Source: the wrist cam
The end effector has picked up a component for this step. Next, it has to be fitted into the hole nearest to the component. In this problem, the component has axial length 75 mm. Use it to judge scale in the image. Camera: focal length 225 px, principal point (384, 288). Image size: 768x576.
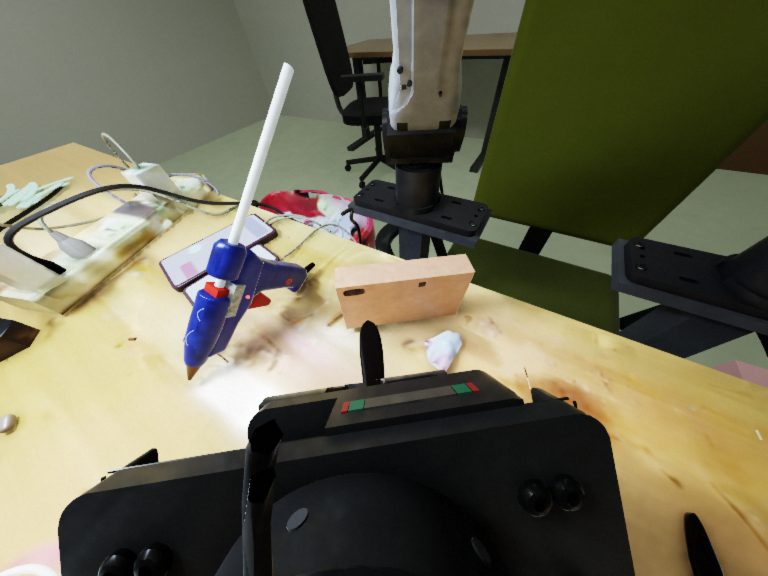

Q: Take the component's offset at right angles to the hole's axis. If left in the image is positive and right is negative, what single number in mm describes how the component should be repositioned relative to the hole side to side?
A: +8.9 mm
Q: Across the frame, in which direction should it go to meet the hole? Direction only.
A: left
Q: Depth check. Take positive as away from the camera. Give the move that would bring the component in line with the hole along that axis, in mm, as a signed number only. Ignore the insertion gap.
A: +2.1
